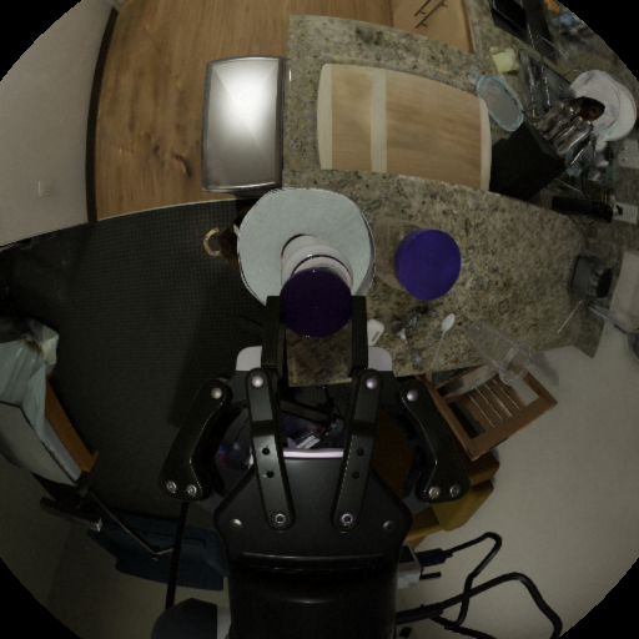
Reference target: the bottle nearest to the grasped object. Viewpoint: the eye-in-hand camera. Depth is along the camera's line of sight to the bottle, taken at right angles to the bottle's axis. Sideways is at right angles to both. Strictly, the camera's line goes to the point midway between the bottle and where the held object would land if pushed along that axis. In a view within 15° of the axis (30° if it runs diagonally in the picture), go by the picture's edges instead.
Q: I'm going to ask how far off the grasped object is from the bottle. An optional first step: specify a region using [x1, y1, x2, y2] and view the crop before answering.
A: [230, 210, 390, 370]
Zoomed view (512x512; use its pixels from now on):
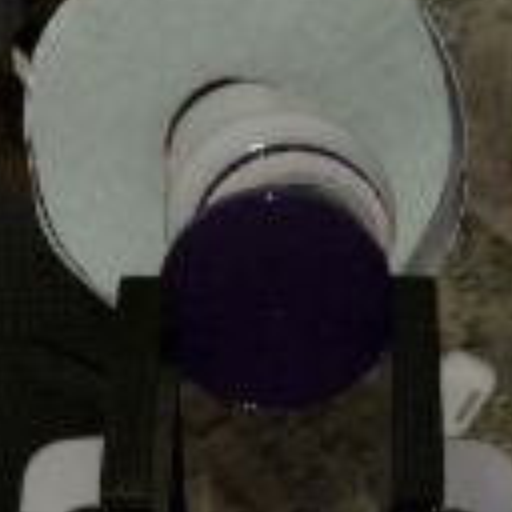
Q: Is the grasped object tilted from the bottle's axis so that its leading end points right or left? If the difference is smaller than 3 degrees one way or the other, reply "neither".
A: right
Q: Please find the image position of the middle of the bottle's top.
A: [298, 258]
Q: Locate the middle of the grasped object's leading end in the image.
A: [275, 297]
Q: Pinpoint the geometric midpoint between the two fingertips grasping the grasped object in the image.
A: [275, 300]
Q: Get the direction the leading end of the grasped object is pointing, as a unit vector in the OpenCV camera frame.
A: [-0.01, -0.46, 0.89]
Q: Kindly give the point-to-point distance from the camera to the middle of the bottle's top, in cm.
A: 16.1 cm
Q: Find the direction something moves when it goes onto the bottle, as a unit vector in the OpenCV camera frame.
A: [-0.14, -0.40, 0.91]
